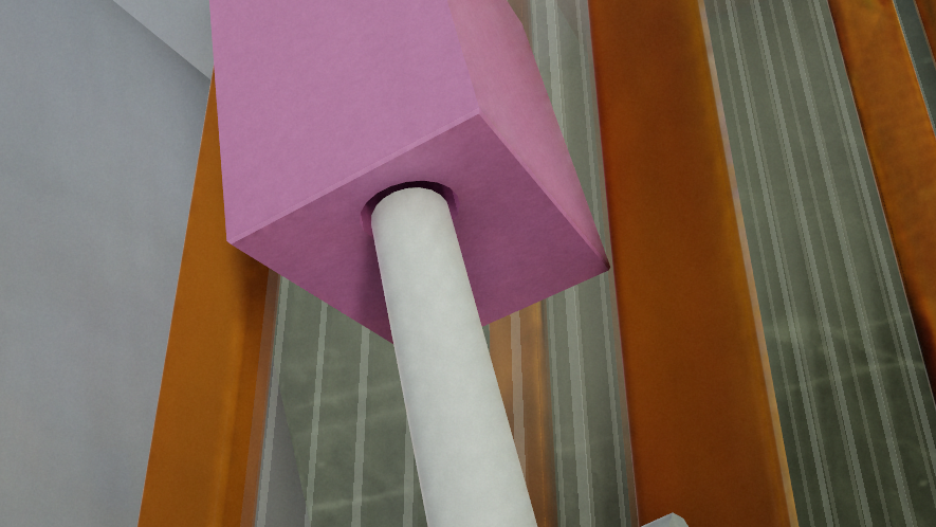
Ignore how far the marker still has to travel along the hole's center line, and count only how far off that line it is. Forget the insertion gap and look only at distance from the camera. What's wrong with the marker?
Too close to the camera.
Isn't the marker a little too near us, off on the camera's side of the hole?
Yes
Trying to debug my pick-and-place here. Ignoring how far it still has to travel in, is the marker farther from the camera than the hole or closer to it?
Closer
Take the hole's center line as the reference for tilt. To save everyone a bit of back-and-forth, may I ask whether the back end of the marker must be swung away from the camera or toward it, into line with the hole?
Away
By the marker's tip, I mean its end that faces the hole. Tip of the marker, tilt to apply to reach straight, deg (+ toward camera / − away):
9°
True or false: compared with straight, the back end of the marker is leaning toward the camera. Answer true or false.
true
